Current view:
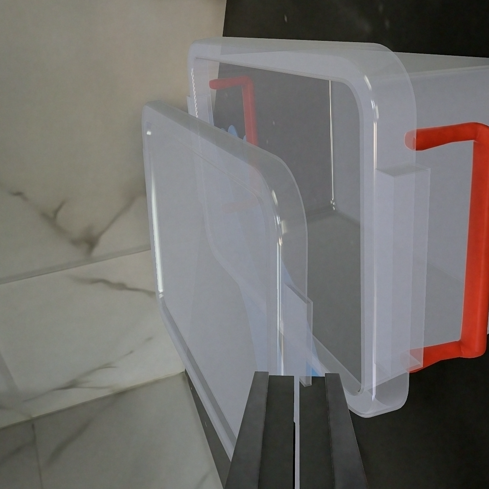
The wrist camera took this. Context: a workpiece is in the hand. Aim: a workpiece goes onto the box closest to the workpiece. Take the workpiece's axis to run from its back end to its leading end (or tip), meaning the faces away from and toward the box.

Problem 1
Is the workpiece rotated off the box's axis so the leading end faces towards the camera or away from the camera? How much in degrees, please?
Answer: Away, 1 deg

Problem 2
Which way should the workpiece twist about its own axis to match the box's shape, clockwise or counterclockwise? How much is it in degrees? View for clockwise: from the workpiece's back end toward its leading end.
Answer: Clockwise, 1 deg
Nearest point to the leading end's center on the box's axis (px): (198, 205)

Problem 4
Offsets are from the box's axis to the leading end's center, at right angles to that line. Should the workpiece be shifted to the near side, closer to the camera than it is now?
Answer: Yes

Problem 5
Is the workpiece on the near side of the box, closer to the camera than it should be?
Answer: No
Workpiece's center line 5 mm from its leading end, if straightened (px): (199, 271)

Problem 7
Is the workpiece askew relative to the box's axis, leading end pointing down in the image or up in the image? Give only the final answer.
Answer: Down

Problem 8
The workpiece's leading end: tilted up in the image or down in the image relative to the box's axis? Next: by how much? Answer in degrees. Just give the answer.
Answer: Down, 4 deg
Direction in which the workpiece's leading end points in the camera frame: [0.94, -0.14, 0.30]
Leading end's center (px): (208, 268)
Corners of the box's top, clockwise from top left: (179, 40), (395, 55), (389, 458), (203, 246)
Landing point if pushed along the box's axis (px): (264, 255)

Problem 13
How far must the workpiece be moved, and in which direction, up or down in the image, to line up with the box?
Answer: 31 mm up

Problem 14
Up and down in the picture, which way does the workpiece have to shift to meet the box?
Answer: Up
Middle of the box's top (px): (256, 193)
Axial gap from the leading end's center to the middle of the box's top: 30 mm

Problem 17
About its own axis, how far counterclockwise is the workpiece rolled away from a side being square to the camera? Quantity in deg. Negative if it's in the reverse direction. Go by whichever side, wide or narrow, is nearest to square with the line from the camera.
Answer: -26
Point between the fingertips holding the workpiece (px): (297, 407)
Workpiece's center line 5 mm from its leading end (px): (198, 270)
